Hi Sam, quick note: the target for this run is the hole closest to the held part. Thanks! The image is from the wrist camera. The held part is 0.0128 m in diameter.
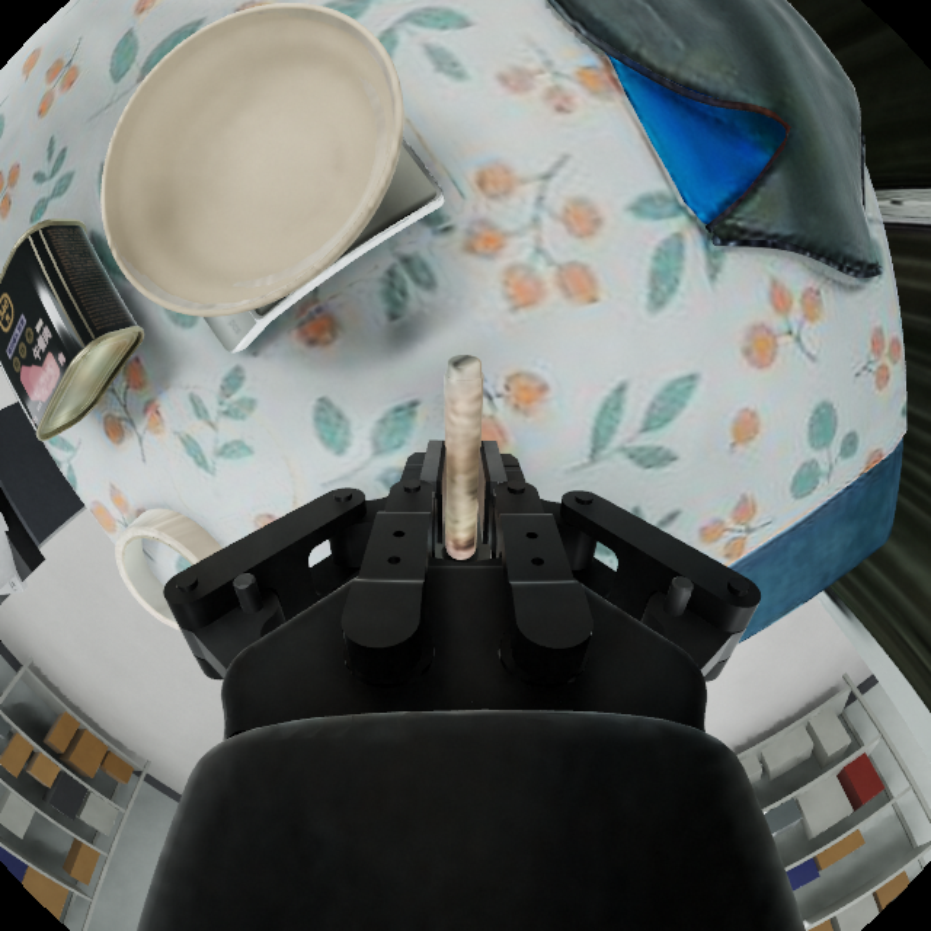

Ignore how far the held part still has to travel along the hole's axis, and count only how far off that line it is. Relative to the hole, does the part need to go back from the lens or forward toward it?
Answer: Back from the lens, 4 mm.

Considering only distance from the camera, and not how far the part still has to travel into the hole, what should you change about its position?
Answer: Move it farther from the camera

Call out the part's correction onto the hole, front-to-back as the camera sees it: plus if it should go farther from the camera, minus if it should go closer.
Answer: +4 mm

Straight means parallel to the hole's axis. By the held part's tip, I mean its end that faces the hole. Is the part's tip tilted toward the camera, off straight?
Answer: No.
